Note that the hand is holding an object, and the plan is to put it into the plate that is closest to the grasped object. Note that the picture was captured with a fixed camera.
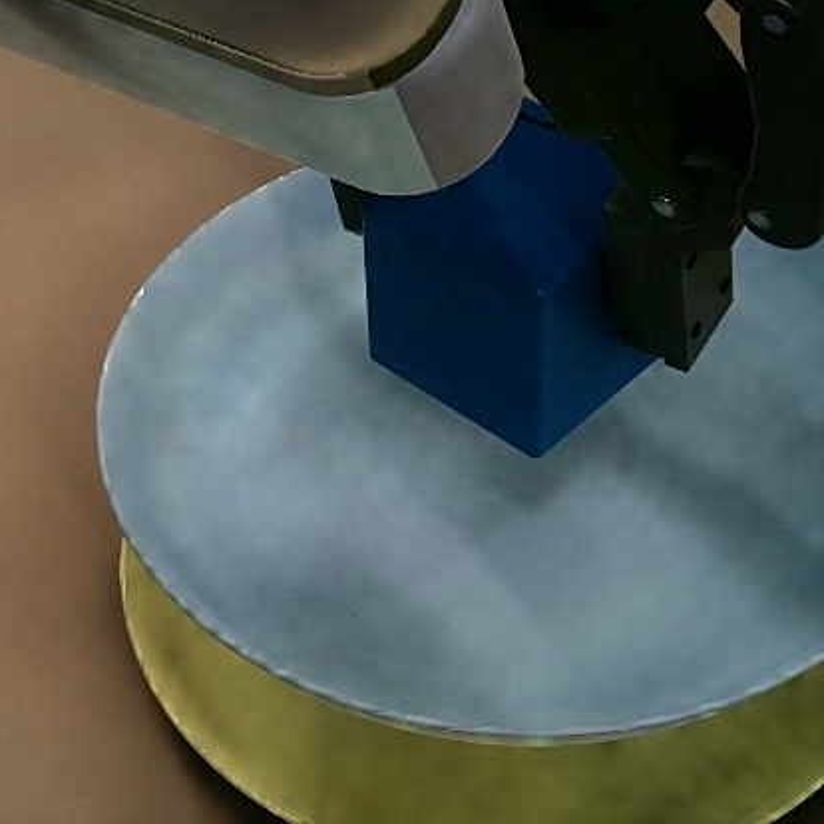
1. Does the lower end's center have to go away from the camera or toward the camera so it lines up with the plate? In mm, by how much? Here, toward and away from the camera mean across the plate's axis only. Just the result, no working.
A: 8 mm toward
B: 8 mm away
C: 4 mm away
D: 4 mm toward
A
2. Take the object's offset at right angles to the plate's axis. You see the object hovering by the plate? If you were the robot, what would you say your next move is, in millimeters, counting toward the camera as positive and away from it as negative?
+8 mm
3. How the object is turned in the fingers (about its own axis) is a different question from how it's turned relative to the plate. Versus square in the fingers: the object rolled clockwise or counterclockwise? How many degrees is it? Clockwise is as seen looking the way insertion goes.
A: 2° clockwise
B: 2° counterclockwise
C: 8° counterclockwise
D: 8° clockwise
D
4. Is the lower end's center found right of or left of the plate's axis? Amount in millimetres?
right, 4 mm
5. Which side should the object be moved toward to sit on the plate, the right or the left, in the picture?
left
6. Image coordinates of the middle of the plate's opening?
(505, 382)
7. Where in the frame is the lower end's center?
(521, 352)
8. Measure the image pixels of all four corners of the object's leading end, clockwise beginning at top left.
(366, 361), (508, 252), (681, 343), (536, 465)
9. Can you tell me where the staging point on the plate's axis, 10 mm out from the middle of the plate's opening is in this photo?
(505, 350)
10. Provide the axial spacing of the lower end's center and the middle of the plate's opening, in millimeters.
1 mm
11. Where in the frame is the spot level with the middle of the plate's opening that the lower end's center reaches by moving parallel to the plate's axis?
(521, 356)
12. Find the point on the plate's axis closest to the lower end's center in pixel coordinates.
(505, 377)
